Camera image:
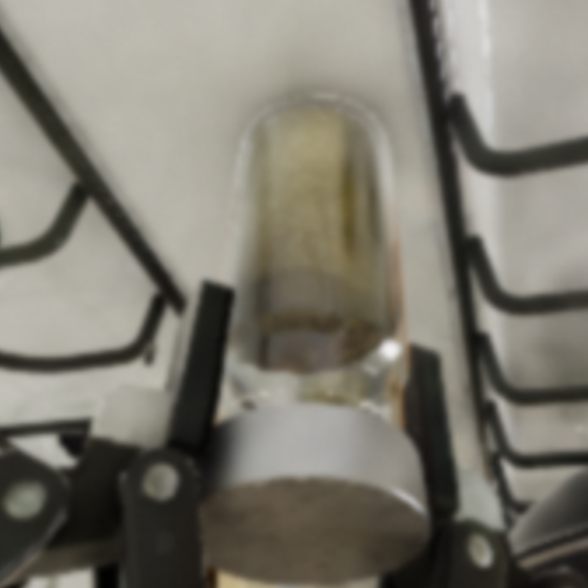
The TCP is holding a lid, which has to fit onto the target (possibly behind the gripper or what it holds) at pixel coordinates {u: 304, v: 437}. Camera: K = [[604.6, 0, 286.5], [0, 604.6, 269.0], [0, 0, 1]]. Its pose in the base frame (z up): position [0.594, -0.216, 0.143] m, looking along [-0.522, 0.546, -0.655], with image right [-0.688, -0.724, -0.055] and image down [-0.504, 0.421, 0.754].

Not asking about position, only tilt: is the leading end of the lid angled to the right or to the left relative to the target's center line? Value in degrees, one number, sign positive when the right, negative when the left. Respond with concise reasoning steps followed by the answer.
Leading end at (303, 468)
10 mm back along its center line: (303, 519)
If it were straight, that would be at (300, 521)
The difference has a component of 2.5 px to the right
At about 5.49 px/mm, that's 2.5 / 5.49 = 0.5 mm
Its tail end leans asin(0.5 / 10) = 3° that way, so its leading end points to the left
Answer: -3
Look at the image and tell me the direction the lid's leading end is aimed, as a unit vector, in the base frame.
[-0.05, 0.11, -0.99]
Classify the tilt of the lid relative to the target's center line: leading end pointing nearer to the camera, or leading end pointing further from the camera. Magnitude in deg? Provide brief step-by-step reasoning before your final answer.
If it were straight, the lid would be seen about 67° from end-on
It's seen about 61° from end-on
Its tail end leans 67 - 61 = 6° nearer to the camera, so its leading end points further from the camera
Answer: 6° further
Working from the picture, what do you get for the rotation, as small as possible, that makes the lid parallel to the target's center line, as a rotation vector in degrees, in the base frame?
[-6, -3, 0]
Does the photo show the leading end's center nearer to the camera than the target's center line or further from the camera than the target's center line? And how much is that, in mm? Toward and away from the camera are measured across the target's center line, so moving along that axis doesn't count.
1.8 mm further
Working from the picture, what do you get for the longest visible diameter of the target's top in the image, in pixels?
197
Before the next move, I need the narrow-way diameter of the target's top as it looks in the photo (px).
88
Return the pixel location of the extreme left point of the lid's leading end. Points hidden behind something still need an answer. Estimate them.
(187, 467)
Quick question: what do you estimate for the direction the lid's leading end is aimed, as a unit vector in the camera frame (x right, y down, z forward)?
[0.01, -0.68, 0.73]
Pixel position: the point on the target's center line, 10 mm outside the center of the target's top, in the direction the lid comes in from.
(302, 487)
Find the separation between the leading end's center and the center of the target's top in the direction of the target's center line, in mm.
5.6
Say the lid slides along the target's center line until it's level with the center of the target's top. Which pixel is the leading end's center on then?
(304, 441)
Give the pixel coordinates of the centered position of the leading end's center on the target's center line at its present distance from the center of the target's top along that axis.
(303, 464)
